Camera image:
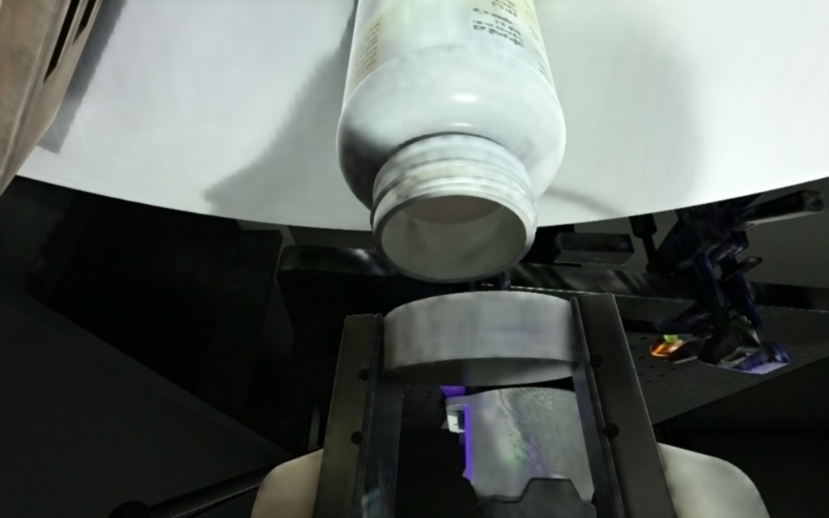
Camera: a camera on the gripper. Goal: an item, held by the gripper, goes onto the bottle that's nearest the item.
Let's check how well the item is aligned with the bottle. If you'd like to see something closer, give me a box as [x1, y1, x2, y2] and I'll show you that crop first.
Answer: [310, 130, 690, 510]
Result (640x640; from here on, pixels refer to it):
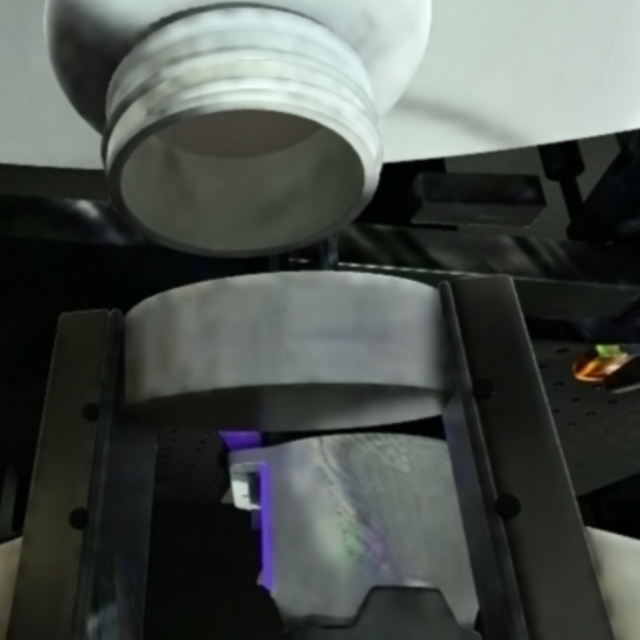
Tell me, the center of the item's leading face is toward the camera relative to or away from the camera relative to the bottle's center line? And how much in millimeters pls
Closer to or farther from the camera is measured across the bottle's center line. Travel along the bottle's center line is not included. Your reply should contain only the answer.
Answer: Away, 6.4 mm
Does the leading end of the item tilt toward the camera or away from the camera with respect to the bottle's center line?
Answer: Toward
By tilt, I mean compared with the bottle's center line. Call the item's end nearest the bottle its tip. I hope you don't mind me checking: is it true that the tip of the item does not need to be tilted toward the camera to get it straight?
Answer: Yes
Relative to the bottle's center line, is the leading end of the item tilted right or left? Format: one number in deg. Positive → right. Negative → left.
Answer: 0.0
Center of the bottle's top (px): (240, 190)
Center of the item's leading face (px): (283, 320)
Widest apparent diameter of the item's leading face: 329 px
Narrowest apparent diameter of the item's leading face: 83 px
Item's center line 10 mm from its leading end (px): (289, 402)
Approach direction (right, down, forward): [0.01, -0.83, 0.55]
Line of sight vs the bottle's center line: 54.6°
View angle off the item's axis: 75.7°
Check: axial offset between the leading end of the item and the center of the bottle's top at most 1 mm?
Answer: No
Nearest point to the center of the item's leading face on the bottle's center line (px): (245, 298)
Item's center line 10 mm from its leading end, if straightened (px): (289, 398)
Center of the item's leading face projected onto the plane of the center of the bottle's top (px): (276, 216)
